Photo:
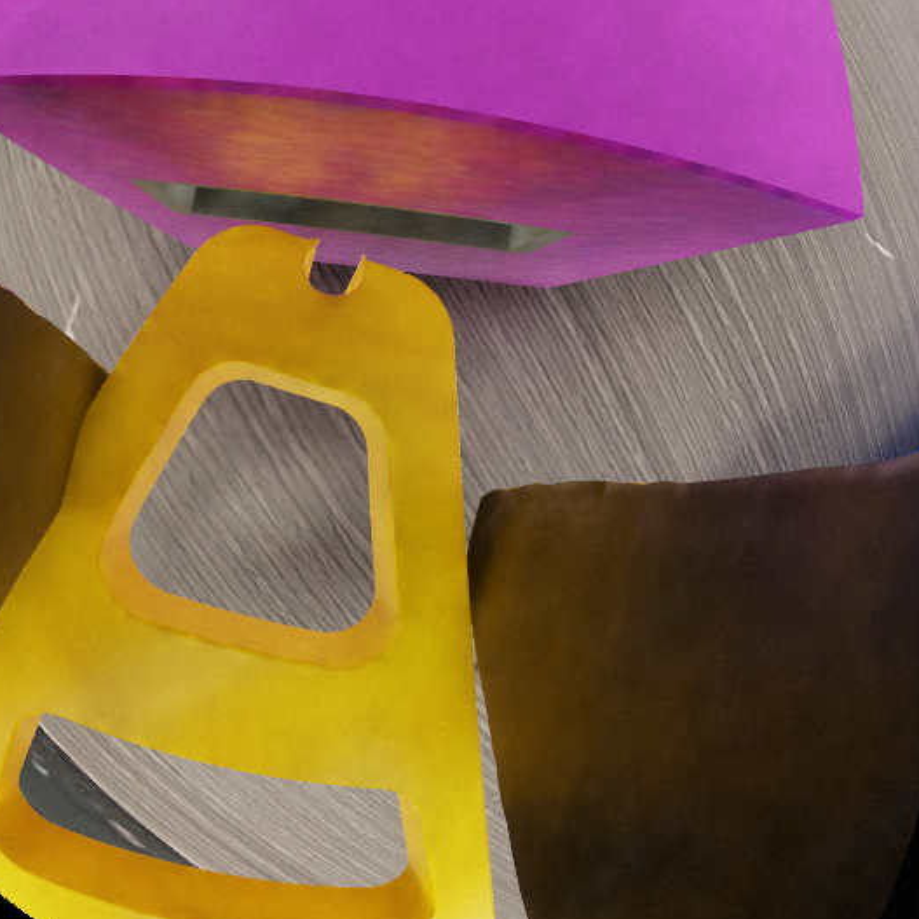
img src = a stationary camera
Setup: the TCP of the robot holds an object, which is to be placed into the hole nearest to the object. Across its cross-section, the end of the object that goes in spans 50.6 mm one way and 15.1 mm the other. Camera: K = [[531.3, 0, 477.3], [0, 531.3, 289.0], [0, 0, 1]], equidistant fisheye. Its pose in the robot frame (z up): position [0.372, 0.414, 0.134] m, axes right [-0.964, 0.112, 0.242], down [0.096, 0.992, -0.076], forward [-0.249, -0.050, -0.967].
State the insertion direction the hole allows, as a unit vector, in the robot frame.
[-0.20, -0.98, 0.00]

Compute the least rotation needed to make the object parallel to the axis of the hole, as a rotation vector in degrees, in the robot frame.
[-15, 3, 10]

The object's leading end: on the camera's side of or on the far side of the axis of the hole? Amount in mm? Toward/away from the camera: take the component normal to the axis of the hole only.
camera's side, 0.2 mm

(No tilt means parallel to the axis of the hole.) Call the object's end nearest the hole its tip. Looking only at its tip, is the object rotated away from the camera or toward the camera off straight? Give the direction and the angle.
Away from the camera, 15°

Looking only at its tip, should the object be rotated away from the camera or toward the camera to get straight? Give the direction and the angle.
Toward the camera, 15°

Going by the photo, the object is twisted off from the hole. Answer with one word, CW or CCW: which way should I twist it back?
CCW

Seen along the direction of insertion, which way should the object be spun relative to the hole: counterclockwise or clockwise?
It should be spun counterclockwise.

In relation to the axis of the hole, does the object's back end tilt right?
no

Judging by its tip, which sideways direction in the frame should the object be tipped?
Left
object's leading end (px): (333, 265)
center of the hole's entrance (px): (350, 218)
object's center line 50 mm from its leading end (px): (243, 614)
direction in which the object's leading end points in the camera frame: [0.19, -0.90, 0.39]
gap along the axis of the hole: 7.1 mm
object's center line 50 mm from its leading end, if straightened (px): (313, 592)
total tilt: 19°
